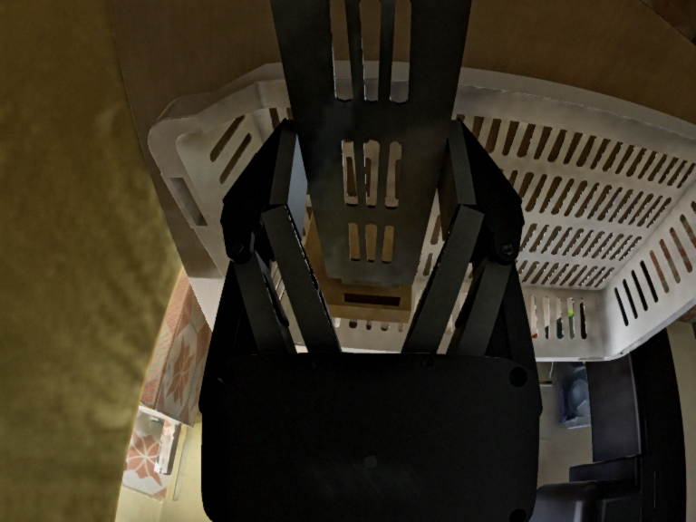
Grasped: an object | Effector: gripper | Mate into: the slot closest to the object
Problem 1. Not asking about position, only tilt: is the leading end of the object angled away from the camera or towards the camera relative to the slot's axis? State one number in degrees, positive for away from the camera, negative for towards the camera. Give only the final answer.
5
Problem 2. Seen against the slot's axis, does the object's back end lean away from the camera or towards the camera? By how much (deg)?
towards, 5 degrees
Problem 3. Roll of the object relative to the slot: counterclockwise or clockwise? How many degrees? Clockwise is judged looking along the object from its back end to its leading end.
clockwise, 1 degree
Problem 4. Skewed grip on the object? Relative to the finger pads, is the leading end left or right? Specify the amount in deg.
0 degrees
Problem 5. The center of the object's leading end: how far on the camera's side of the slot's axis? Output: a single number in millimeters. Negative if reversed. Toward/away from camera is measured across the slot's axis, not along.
-5.0
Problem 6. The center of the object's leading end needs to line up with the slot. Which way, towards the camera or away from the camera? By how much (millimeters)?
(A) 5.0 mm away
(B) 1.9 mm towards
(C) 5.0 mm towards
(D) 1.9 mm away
C
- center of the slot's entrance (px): (371, 299)
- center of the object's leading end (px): (371, 282)
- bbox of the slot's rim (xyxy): [342, 293, 400, 306]
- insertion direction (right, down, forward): [0.05, 0.55, 0.84]
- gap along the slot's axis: 15.7 mm
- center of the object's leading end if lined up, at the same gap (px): (371, 288)
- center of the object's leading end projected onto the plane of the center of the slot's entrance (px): (371, 293)
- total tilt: 5 degrees
